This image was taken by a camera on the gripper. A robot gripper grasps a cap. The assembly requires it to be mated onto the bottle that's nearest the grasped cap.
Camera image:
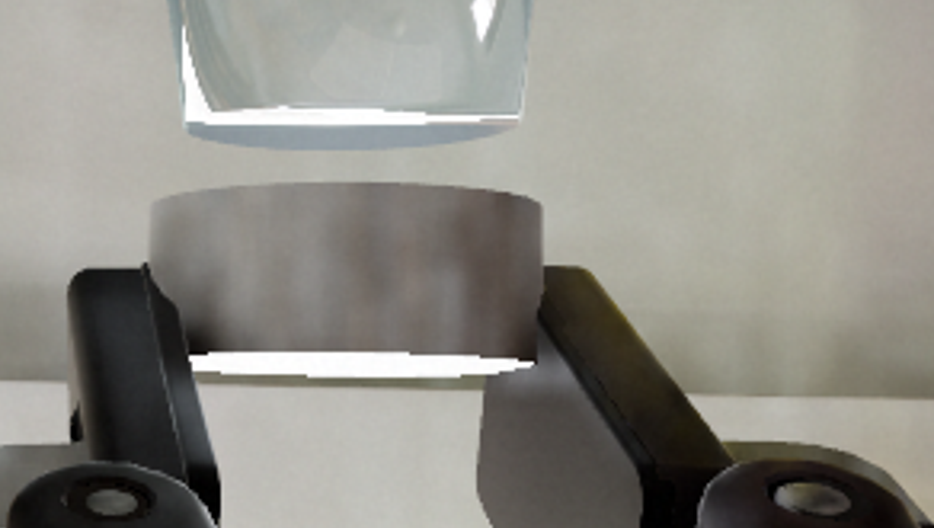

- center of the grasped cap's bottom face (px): [342, 208]
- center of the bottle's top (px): [350, 126]
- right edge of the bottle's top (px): [525, 122]
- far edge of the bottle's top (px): [350, 151]
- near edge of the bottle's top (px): [350, 96]
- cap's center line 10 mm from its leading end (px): [342, 339]
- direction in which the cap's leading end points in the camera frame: [0.02, -0.99, 0.12]
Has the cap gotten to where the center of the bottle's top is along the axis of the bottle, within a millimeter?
no
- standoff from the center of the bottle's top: 6 mm
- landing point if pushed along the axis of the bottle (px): [341, 134]
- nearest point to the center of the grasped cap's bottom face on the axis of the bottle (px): [352, 202]
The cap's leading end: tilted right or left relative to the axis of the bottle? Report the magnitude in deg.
right, 1°
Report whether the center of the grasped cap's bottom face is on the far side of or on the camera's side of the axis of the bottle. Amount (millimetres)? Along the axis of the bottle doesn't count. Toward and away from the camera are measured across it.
far side, 4 mm
